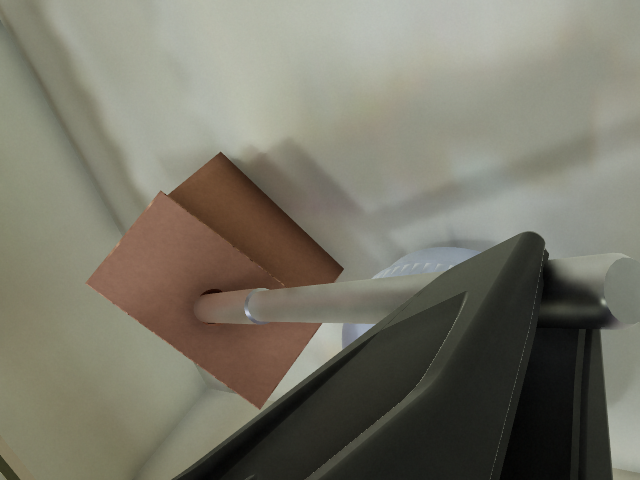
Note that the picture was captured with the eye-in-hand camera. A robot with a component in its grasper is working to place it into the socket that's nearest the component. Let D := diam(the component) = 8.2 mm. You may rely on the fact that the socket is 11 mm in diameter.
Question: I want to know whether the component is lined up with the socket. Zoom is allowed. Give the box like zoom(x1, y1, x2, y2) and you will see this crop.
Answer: zoom(160, 260, 260, 360)
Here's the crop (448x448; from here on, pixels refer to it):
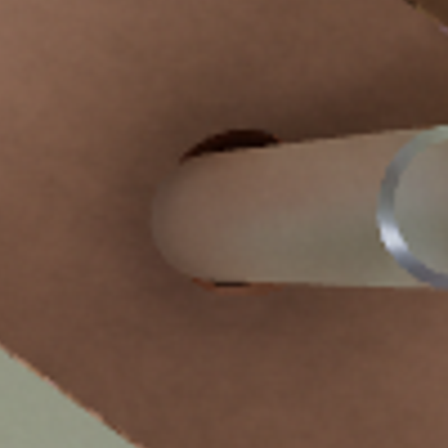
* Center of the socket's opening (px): [244, 213]
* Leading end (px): [212, 217]
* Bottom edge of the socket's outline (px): [243, 298]
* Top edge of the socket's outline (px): [245, 128]
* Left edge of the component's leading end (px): [149, 217]
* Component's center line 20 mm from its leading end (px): [295, 213]
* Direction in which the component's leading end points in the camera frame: [-0.40, 0.10, 0.91]
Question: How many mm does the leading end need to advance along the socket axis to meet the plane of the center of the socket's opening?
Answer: Hard to tell when looking along the axis: roughly 0 to 4 mm. A side view would settle it.
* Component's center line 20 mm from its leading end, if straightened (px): [231, 232]
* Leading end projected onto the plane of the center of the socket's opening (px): [211, 216]
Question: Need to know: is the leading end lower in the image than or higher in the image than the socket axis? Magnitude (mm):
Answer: 0 mm
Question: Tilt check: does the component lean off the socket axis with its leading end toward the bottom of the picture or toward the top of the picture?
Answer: Down
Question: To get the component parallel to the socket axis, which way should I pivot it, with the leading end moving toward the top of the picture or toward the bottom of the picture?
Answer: Up
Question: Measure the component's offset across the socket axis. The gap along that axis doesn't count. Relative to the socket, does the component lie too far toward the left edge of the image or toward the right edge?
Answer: It lies too far toward the left edge.
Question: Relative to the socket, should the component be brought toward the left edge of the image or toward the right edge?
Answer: It should be brought toward the right edge.
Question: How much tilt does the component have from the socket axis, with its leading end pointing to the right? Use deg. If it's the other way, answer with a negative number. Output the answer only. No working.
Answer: -11
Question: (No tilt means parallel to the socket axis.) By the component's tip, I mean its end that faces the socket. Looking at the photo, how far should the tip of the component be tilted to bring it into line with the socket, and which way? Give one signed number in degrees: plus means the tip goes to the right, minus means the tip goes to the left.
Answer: 11°
